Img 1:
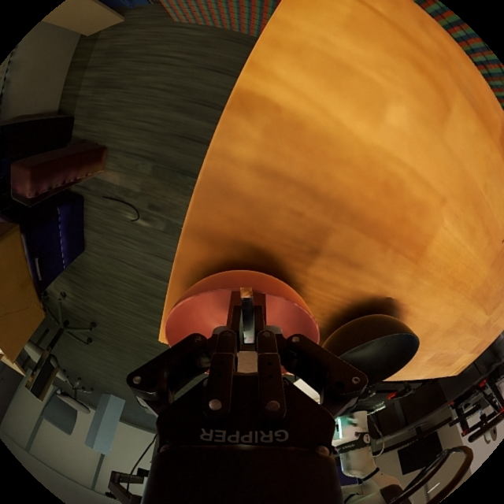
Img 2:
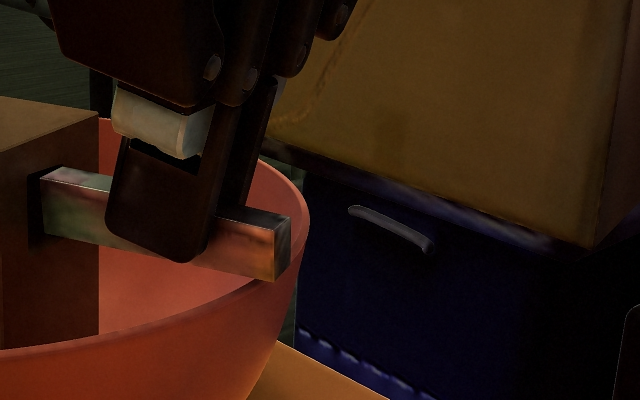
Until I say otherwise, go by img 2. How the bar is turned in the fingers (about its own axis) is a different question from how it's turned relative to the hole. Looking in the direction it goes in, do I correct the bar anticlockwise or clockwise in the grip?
clockwise

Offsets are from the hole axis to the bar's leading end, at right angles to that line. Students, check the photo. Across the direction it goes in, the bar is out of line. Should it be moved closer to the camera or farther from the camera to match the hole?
Farther

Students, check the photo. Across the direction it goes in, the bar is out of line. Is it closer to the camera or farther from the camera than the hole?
Closer

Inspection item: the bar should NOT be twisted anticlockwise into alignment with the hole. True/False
True

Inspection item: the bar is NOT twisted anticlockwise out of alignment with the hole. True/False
False

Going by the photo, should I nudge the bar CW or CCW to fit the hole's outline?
Nudge it 7° CW.

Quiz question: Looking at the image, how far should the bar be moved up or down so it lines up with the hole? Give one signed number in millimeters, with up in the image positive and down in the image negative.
-2.5 mm

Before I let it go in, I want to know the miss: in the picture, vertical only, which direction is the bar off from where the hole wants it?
Up
